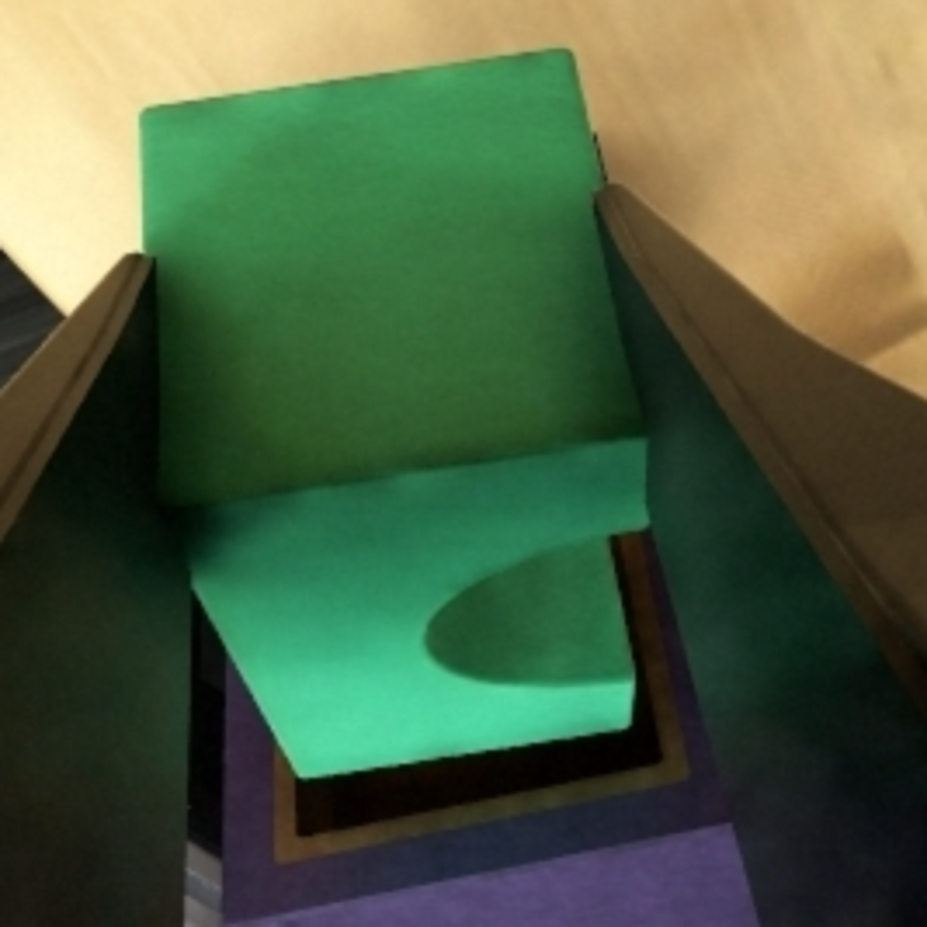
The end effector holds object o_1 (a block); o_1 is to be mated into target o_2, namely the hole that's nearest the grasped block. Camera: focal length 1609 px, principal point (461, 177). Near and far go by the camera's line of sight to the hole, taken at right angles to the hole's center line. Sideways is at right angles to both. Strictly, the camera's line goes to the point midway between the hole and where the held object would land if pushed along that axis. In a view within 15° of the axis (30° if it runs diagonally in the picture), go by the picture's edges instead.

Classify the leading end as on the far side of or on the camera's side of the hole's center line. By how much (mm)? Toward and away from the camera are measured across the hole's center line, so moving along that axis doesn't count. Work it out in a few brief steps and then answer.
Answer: Leading end at (444, 595), hole at (461, 638)
Gap along the axis ≈ 9.5 mm
Pushed straight in, it lands at (463, 639)
Its miss has a component of 2.1 px towards the camera
Scale that way ≈ 7.2 px/mm
Offset = 2.1 / 7.2 = 0.3 mm
Final answer: camera's side, 0.3 mm
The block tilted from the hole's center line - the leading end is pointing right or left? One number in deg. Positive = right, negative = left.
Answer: -5
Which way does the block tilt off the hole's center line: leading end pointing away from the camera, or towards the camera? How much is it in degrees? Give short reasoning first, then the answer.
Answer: Leading end at (444, 595)
50 mm back along its center line: (407, 400)
If it were straight, that would be at (315, 306)
The difference has a component of 107.9 px towards the camera
At about 7.78 px/mm, that's 107.9 / 7.78 = 13.9 mm
Its rear end leans asin(13.9 / 50) = 16° that way, so its leading end points away from the camera
Final answer: away, 16°
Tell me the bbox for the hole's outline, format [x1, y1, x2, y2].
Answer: [292, 464, 664, 839]
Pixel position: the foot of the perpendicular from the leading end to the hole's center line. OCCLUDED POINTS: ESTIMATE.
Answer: (441, 594)
